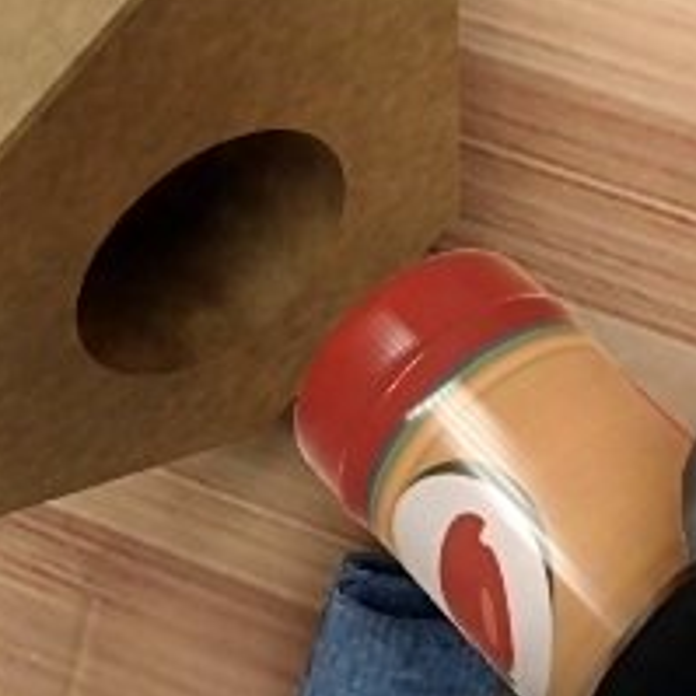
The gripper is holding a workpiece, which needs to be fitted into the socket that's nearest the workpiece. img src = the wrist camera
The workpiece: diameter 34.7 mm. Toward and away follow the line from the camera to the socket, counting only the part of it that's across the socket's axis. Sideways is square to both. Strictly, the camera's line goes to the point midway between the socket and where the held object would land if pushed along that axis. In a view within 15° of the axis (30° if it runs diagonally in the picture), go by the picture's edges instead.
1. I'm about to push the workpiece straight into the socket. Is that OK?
No. Tilt the workpiece's tail end 5° away from the camera, pivoting on its leading end. Shift the workpiece 7.4 mm down in the image and 9.2 mm toward the camera. Then slide it straight in.

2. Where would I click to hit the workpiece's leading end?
[402, 349]

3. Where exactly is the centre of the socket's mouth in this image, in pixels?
[220, 256]

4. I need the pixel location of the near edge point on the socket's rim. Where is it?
[146, 189]

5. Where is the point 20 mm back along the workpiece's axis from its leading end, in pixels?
[507, 456]

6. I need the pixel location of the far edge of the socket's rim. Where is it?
[279, 311]

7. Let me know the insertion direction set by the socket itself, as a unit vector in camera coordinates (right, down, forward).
[-0.71, -0.64, 0.29]

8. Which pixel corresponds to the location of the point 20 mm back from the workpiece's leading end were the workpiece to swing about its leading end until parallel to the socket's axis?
[514, 458]

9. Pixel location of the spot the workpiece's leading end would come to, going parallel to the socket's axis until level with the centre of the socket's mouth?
[296, 244]

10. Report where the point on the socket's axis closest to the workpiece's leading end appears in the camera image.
[330, 368]
